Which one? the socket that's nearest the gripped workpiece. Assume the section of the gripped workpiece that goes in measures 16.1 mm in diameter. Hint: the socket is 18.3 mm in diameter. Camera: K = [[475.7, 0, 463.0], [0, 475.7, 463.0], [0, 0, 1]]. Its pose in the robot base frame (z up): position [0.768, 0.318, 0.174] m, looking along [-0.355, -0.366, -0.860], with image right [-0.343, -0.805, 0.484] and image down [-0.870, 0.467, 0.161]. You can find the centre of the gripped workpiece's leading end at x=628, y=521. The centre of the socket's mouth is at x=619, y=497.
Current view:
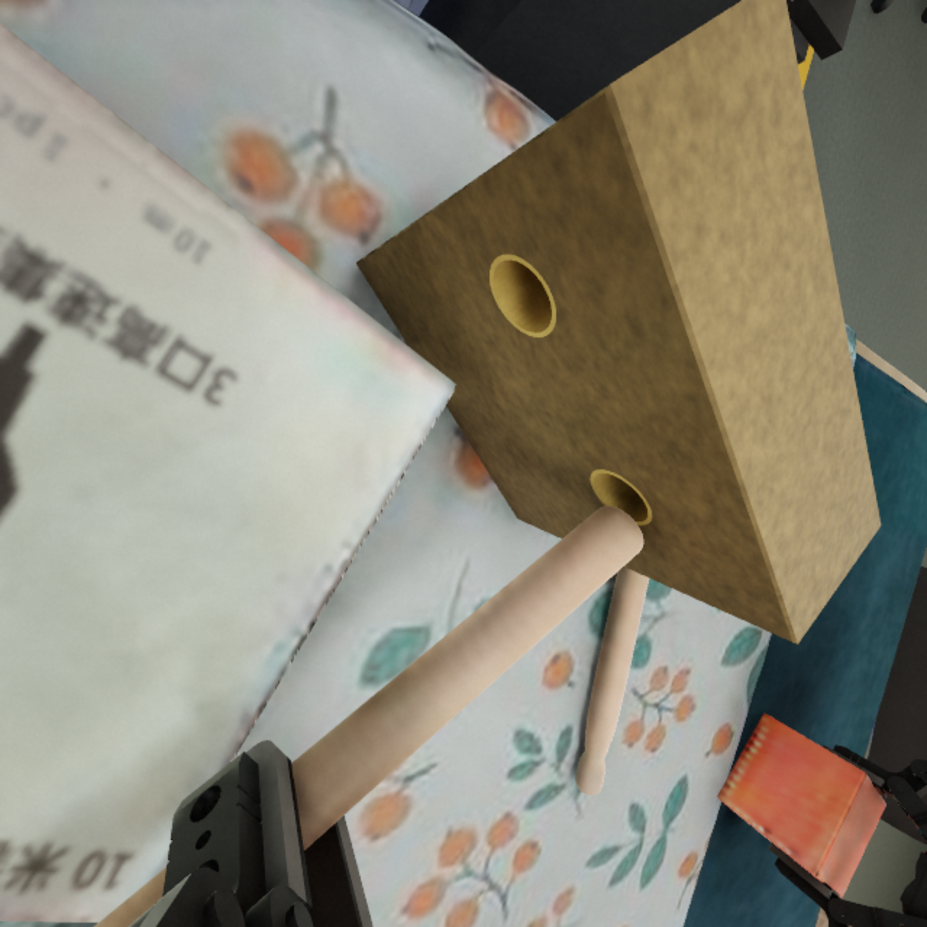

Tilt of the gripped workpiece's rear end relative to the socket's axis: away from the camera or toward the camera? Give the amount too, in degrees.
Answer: toward, 1°
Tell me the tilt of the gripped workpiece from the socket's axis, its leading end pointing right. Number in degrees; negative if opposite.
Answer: +6
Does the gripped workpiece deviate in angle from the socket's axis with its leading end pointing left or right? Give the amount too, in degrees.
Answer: right, 6°
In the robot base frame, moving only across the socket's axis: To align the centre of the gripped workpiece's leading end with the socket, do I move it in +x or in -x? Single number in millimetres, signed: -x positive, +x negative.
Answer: -7.1
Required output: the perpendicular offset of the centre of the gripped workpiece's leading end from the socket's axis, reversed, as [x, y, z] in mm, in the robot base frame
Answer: [7.1, 1.4, -1.6]
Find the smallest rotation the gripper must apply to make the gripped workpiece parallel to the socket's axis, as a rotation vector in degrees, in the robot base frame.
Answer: [3, 1, 4]
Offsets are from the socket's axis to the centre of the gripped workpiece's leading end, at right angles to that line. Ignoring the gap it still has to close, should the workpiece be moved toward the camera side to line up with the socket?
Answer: Yes
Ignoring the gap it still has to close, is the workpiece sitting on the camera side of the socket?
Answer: No
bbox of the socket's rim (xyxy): [593, 473, 647, 521]
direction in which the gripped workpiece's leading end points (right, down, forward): [0.78, -0.56, 0.27]
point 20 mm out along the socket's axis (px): x=574, y=545
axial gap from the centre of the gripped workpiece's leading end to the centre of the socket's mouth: 2.1 mm
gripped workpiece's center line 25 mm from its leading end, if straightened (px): x=571, y=582
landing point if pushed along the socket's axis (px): x=632, y=517
